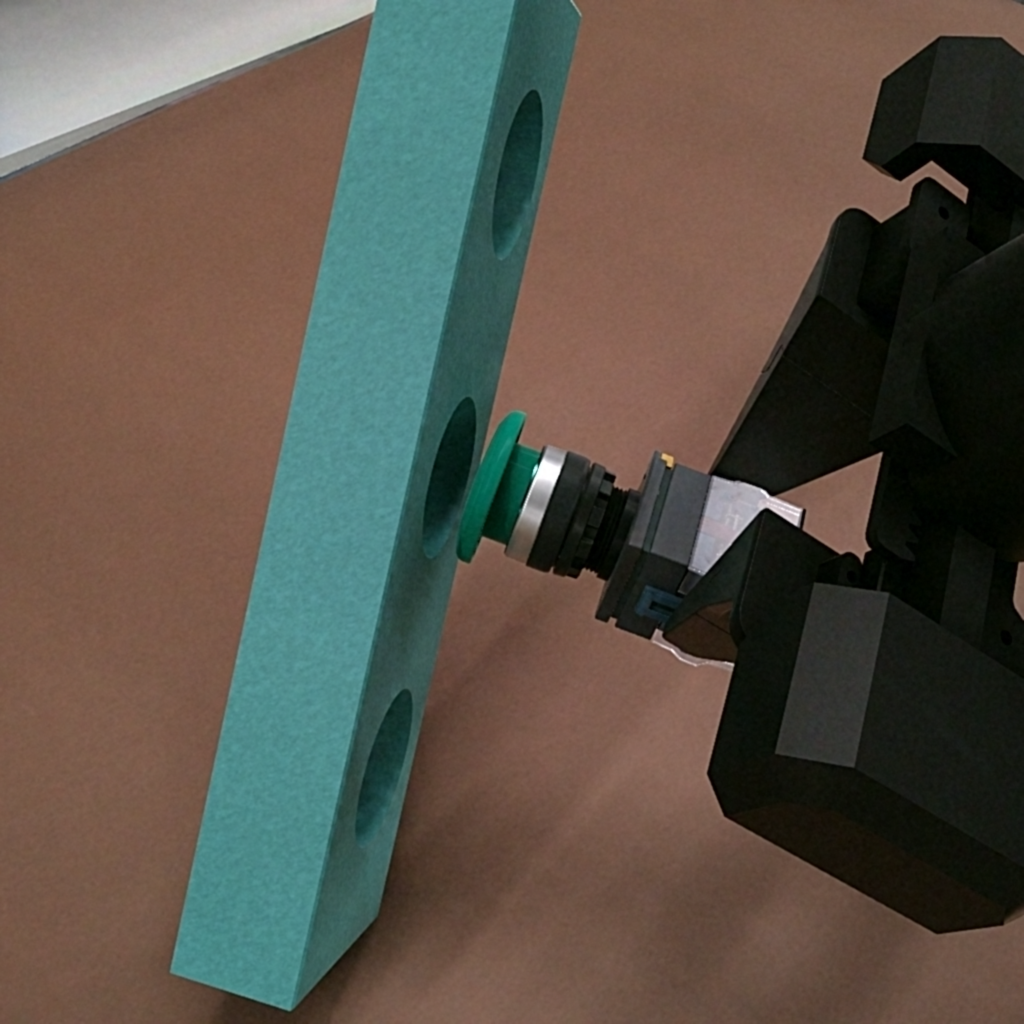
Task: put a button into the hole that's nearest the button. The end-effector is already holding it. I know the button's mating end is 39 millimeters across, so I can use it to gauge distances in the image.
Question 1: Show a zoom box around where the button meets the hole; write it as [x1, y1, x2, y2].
[370, 170, 870, 670]
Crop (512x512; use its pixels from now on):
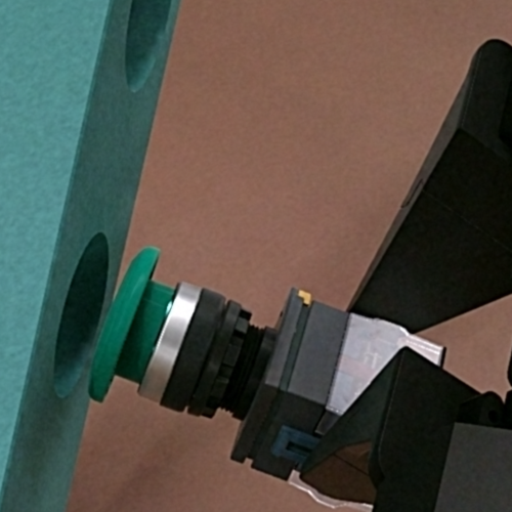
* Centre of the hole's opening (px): [82, 315]
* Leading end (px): [106, 318]
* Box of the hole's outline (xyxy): [53, 232, 108, 397]
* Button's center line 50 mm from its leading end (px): [304, 392]
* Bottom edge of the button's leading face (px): [82, 383]
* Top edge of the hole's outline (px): [102, 232]
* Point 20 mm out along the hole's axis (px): [162, 335]
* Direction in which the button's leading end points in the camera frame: [-0.94, -0.35, 0.01]
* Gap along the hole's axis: 0.0063 m
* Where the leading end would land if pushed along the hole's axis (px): [81, 312]
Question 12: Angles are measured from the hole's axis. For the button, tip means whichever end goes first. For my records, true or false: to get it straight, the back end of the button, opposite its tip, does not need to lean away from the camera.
True
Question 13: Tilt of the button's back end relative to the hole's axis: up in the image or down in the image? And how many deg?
Down, 7°
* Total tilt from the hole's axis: 12°
